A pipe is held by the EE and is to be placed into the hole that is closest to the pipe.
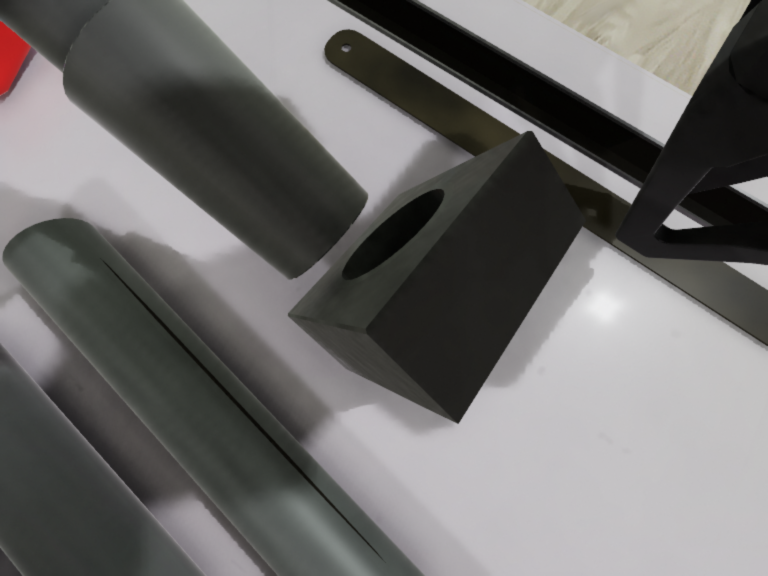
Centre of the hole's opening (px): [390, 233]
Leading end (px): [327, 235]
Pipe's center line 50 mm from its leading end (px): [116, 40]
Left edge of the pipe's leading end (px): [287, 277]
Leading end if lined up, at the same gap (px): [364, 202]
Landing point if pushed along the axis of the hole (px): [354, 265]
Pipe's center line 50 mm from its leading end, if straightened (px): [136, 32]
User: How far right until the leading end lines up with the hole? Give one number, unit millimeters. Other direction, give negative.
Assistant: 11.2
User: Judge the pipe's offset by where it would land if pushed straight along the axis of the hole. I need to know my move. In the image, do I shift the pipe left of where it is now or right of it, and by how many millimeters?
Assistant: Right of it, 11.2 mm
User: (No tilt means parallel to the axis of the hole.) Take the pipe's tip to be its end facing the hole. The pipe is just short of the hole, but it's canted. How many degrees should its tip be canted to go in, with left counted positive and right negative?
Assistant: +4°
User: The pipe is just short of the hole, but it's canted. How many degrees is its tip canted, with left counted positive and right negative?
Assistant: -4°
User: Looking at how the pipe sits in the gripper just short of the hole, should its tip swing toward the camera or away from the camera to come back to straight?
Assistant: Its tip should swing 3° toward the camera.
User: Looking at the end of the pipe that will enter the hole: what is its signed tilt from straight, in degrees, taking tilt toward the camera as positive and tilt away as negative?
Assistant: -3°
